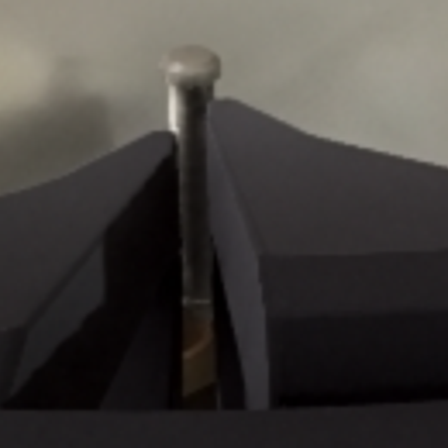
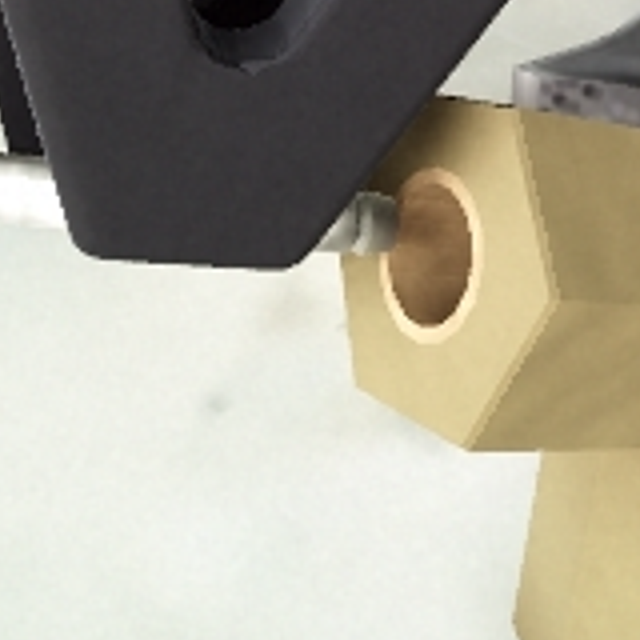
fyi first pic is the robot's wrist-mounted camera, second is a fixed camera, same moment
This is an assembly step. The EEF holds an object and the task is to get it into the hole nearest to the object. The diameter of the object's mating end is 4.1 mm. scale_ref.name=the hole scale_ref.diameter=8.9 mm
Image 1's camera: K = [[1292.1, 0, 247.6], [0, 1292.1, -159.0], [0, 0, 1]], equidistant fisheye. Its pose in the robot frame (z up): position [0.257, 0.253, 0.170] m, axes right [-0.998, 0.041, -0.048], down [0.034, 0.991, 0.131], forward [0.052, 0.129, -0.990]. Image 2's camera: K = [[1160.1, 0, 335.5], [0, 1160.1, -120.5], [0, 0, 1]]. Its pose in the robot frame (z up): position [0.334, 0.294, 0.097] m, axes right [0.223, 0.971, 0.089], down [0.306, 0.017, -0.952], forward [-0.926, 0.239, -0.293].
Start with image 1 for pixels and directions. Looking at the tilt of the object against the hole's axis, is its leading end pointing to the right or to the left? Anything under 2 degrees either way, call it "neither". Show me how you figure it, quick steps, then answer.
Leading end at (201, 312)
20 mm back along its center line: (194, 144)
If it were straight, that would be at (141, 166)
The difference has a component of 57.4 px to the right
At about 10.62 px/mm, that's 57.4 / 10.62 = 5.4 mm
Its rear end leans asin(5.4 / 20) = 16° that way, so its leading end points to the left
Answer: left
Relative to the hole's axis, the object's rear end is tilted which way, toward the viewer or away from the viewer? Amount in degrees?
4 degrees away
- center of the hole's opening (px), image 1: (168, 326)
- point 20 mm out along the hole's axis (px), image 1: (106, 183)
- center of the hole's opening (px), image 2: (428, 253)
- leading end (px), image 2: (389, 225)
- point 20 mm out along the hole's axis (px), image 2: (146, 228)
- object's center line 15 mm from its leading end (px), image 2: (169, 203)
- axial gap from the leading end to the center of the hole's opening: 0.8 mm
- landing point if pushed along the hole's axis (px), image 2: (399, 226)
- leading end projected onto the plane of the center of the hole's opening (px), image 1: (203, 317)
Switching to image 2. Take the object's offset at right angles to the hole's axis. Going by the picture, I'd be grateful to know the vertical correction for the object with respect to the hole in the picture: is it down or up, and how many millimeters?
Down, 1.6 mm
